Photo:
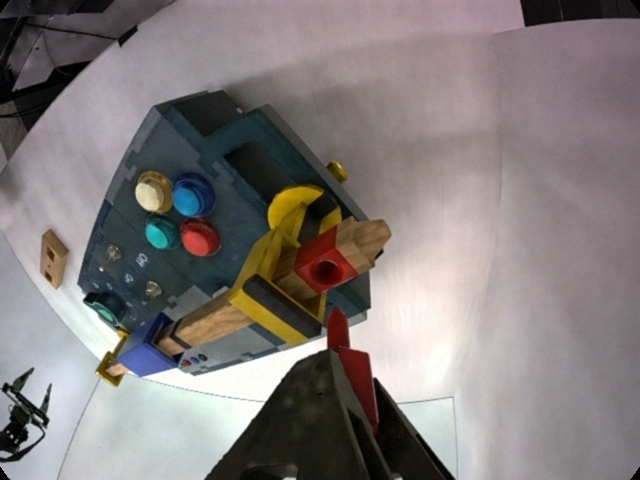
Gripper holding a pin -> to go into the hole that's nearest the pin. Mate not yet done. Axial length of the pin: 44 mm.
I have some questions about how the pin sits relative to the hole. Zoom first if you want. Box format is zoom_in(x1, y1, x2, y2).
zoom_in(250, 250, 420, 420)
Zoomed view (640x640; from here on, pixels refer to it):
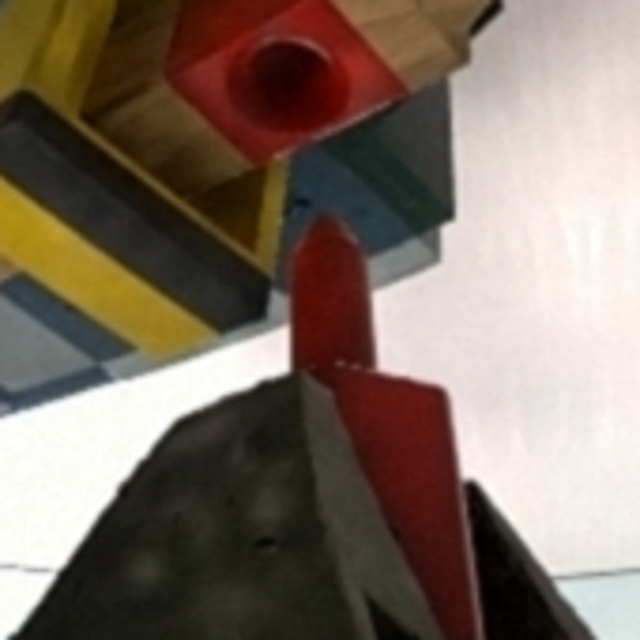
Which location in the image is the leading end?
(326, 226)
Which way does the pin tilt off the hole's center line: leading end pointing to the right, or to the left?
Left
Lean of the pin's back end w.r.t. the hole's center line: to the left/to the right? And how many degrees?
Right, 6°
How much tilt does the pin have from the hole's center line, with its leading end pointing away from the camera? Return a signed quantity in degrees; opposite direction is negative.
5
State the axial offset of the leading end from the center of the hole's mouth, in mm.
14.5 mm
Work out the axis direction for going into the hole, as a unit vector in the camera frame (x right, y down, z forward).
[0.11, -0.57, 0.81]
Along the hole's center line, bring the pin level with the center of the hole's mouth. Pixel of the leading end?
(335, 117)
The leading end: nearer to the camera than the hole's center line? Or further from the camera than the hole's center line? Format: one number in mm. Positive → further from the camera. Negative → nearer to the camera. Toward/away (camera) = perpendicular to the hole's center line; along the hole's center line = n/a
3.5
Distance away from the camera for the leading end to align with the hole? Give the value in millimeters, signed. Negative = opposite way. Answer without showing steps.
-3.5
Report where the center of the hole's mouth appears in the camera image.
(287, 87)
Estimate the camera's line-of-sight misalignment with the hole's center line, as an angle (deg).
42°
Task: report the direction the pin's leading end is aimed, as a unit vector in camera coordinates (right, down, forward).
[0.01, -0.50, 0.86]
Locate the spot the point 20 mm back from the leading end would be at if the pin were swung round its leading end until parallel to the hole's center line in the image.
(309, 415)
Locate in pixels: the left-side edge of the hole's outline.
(229, 81)
